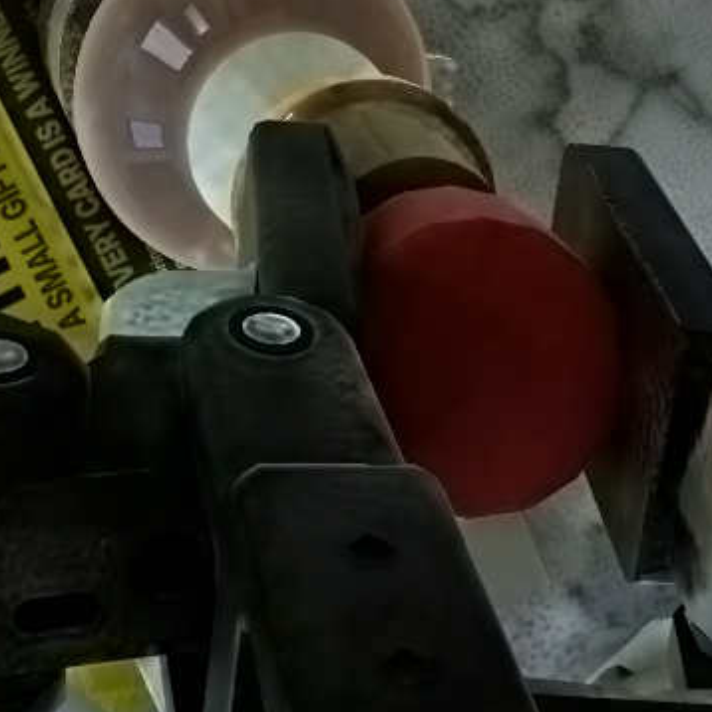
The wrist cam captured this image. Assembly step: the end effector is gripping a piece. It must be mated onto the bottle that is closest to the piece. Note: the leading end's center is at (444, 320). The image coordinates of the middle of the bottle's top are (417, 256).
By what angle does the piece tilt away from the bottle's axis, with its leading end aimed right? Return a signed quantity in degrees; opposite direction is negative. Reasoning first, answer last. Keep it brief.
Leading end at (444, 320)
10 mm back along its center line: (466, 354)
If it were straight, that would be at (478, 355)
The difference has a component of 12.3 px left
At about 11.93 px/mm, that's 12.3 / 11.93 = 1.0 mm
Its tail end leans asin(1.0 / 10) = 6° that way, so its leading end points right
=> +6
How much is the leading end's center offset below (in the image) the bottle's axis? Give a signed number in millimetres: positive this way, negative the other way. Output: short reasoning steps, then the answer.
Leading end at (444, 320), bottle at (417, 256)
Gap along the axis ≈ 5.1 mm
Pushed straight on, it lands at (428, 304)
Its miss has a component of 48.5 px down in the image
Scale that way ≈ 11.02 px/mm
Offset = 48.5 / 11.02 = 4.4 mm
=> +4.4
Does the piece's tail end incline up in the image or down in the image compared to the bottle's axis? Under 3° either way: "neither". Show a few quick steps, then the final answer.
Leading end at (444, 320)
10 mm back along its center line: (466, 354)
If it were straight, that would be at (478, 355)
The difference has a component of 1.6 px up in the image
At about 12.06 px/mm, that's 1.6 / 12.06 = 0.1 mm
Its tail end leans asin(0.1 / 10) = 1° that way, so its leading end points down in the image
=> neither
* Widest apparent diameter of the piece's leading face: 271 px
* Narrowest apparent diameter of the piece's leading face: 262 px
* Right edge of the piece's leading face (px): (580, 319)
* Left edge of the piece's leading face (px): (307, 322)
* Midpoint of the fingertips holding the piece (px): (431, 225)
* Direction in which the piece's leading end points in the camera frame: [-0.03, -0.06, 1.00]
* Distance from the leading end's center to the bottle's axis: 4.5 mm
